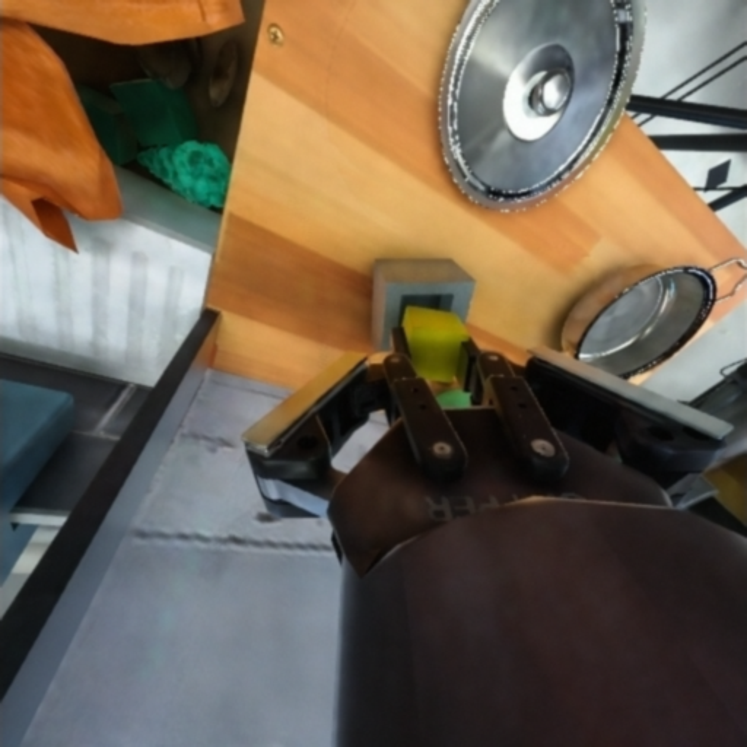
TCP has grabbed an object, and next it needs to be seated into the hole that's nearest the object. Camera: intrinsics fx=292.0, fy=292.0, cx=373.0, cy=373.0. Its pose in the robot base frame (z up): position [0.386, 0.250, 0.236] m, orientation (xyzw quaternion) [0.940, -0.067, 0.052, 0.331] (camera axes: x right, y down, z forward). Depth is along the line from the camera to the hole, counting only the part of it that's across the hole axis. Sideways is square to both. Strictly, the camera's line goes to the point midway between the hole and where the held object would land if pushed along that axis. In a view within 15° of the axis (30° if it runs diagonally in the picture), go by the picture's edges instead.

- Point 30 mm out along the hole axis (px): (440, 346)
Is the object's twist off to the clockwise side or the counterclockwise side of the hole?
clockwise
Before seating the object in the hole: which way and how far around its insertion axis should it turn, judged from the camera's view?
counterclockwise 8°
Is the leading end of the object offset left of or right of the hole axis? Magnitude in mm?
Left, 3.2 mm
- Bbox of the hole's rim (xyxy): [396, 293, 454, 342]
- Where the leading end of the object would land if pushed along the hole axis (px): (423, 329)
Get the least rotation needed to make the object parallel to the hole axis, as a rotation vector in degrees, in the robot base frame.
[6, 7, 0]
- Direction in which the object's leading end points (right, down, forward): [-0.01, -0.55, 0.84]
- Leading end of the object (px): (424, 332)
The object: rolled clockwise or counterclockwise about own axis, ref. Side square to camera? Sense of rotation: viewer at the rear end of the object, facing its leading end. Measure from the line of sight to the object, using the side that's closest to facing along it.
Clockwise
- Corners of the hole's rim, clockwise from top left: (401, 294), (454, 293), (443, 340), (396, 342)
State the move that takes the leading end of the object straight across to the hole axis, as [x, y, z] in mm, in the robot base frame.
[0.4, 6.7, 0.0]
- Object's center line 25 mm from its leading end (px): (432, 352)
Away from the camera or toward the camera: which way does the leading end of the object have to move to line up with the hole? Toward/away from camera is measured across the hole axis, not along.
Toward
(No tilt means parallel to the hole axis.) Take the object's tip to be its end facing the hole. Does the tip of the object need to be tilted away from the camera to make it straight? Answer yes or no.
no
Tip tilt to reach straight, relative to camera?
8° toward the camera.
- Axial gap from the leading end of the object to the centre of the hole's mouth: 3.7 mm
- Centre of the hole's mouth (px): (424, 319)
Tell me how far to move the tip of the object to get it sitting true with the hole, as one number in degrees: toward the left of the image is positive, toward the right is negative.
4°
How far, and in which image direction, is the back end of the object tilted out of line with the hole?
4° to the left
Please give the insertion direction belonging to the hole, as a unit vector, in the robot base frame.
[0.00, 0.00, -1.00]
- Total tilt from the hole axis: 9°
